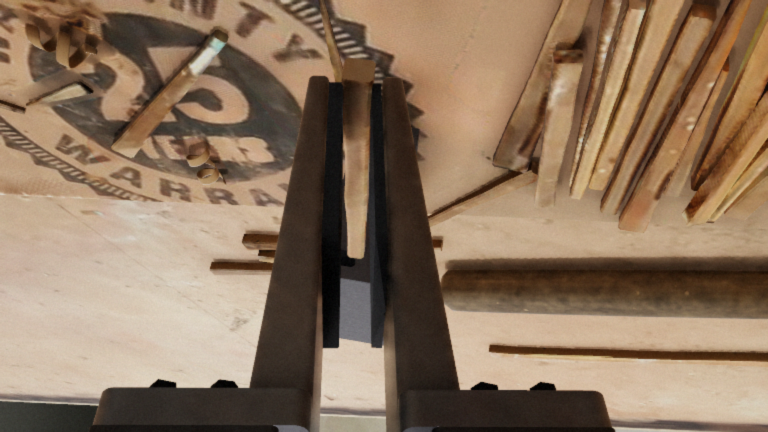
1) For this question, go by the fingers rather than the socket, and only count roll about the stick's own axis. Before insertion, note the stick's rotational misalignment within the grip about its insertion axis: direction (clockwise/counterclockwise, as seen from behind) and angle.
Clockwise, 9°
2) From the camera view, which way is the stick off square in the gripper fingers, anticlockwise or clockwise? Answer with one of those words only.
clockwise
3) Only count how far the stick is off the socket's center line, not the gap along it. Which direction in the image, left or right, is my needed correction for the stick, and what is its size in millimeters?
Left, 3 mm
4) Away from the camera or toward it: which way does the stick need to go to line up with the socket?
away
